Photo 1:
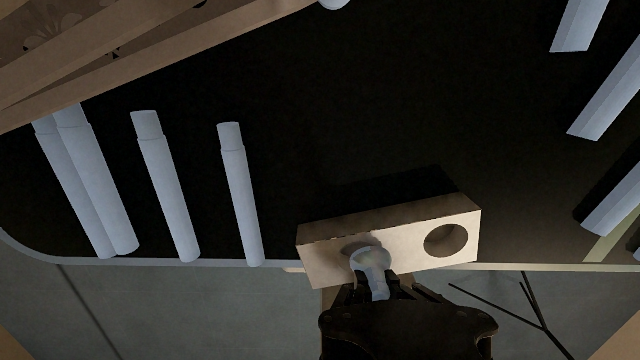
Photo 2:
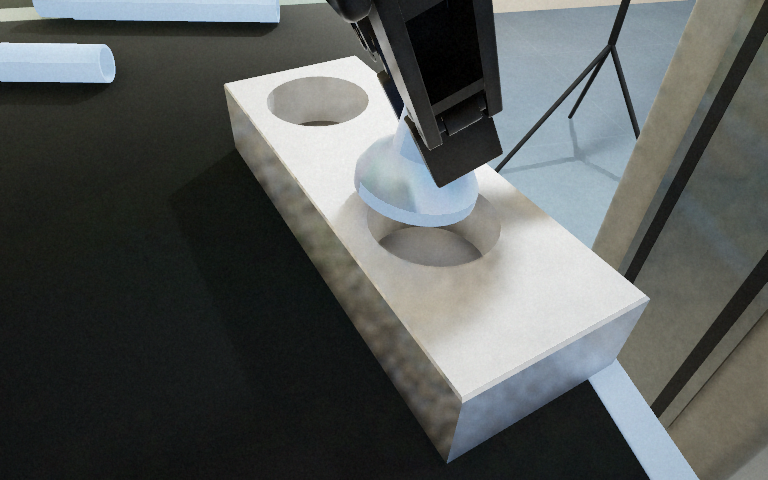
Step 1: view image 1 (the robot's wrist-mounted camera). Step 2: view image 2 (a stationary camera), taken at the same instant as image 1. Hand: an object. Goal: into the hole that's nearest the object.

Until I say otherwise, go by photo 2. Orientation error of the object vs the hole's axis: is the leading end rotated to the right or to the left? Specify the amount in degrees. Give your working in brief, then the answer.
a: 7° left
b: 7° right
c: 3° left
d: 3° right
Leading end at [414, 186]
10 mm back along its center line: [422, 157]
If it were straight, that would be at [417, 157]
The difference has a component of 4.9 px to the right
At about 3.68 px/mm, that's 4.9 / 3.68 = 1.3 mm
Its tail end leans asin(1.3 / 10) = 7° that way, so its leading end points to the left
So: a
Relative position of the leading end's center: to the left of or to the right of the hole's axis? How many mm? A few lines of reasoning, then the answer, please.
Leading end at [414, 186], hole at [433, 218]
Gap along the axis ≈ 4.4 mm
Pushed straight in, it lands at [413, 199]
Its miss has a component of 21.9 px to the left
Scale that way ≈ 3.52 px/mm
Offset = 21.9 / 3.52 = 6.2 mm
So: left, 6.2 mm
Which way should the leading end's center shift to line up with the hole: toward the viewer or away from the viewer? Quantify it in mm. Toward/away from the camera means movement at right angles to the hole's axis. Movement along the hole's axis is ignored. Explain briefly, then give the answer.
Photo 2: leading end at [414, 186], hole at [433, 218]
Photo 1: leading end at [369, 259], hole at [357, 257]
Let g be the gap along the axis, d the offset away from photo 2's camera, and s the offset to the right in photo 2
s ≈ -6.2 mm
In photo 2 it looks 8.3 mm out along the axis: 0.76 g + 0.65 d + 0.02 s = 8.3
In photo 1 it looks 9.9 mm across the axis (right is positive): 0.8 d - 0.6 s = 9.9
Solving: g = 4.5 mm, d = 7.7 mm
So: toward, 7.7 mm
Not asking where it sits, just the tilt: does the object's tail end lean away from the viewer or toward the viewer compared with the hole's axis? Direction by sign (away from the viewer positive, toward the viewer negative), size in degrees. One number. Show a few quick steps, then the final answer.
If it were straight, the object would be seen about 53° from end-on
It's seen about 57° from end-on
Its tail end leans 57 - 53 = 4° away from the viewer, so its leading end points toward the viewer
So: 4
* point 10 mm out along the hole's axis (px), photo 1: [359, 266]
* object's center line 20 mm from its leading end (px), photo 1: [375, 281]
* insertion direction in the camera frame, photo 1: [-0.01, -0.44, 0.90]
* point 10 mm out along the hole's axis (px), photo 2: [437, 190]
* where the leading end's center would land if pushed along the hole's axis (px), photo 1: [368, 255]
